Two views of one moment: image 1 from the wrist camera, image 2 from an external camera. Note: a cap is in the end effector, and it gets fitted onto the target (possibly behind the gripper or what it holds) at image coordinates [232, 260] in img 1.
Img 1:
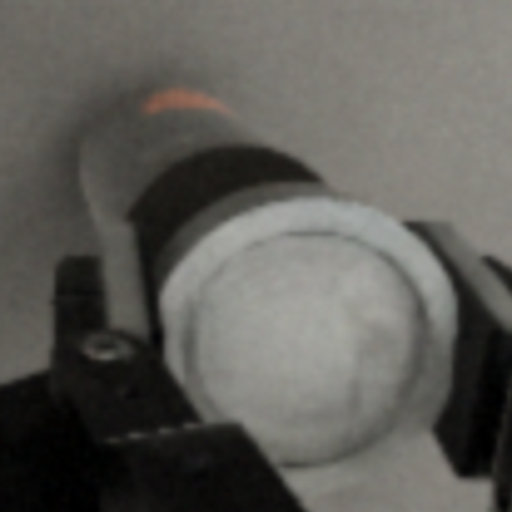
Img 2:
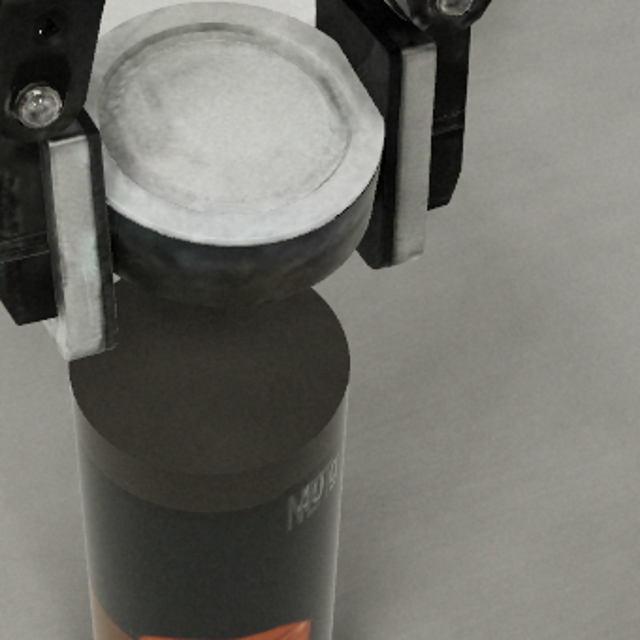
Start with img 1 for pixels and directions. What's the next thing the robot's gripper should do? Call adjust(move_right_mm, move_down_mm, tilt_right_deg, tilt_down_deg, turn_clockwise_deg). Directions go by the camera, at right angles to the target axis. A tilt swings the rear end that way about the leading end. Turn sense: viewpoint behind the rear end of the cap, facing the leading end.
adjust(0.6, 1.5, 3, 3, 0)
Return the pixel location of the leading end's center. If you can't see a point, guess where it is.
(284, 325)
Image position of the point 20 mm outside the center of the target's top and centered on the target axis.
(258, 295)
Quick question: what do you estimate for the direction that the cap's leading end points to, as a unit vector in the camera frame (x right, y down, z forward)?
[0.02, -0.27, 0.96]
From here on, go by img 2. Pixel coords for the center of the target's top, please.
(210, 359)
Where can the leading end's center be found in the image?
(217, 183)
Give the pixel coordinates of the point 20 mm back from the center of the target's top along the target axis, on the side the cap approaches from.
(209, 268)
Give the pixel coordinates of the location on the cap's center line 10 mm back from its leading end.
(222, 130)
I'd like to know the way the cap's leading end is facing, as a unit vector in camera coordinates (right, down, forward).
[-0.11, 0.60, 0.79]
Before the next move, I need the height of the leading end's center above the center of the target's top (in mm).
38.1
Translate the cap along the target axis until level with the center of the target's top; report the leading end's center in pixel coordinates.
(218, 366)
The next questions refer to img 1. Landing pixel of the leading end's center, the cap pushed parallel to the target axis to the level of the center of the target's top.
(229, 251)
